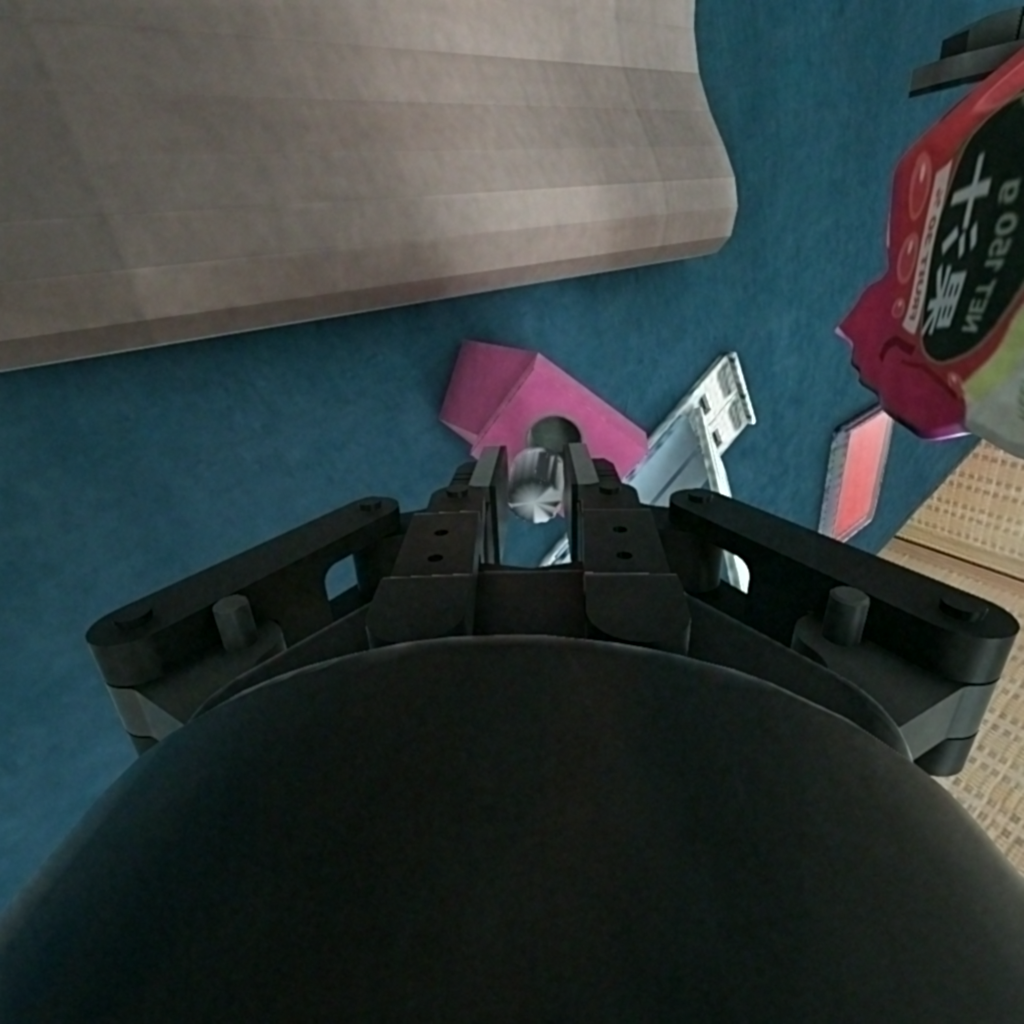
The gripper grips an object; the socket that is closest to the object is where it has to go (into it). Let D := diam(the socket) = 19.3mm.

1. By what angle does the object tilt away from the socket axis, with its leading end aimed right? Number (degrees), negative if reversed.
-1
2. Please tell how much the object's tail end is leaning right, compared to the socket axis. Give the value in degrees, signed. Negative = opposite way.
1
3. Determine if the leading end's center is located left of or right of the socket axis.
left
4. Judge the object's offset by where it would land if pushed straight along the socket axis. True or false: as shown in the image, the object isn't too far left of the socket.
False
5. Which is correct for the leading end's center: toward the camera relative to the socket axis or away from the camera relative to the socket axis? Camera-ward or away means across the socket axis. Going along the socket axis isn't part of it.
toward
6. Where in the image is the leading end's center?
(538, 470)
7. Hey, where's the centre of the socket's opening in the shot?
(554, 441)
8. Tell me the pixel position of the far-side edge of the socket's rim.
(550, 464)
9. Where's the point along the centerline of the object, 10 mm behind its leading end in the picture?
(536, 487)
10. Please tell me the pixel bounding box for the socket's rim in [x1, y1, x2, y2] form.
[527, 416, 581, 465]
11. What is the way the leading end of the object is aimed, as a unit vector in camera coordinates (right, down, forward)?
[0.12, -0.56, 0.82]
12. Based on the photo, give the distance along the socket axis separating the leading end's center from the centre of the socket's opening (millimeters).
28.2 mm
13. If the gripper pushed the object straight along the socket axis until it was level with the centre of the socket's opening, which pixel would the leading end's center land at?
(546, 433)
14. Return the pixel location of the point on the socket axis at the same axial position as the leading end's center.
(548, 479)
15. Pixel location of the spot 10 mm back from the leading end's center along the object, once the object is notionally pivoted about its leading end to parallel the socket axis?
(535, 486)
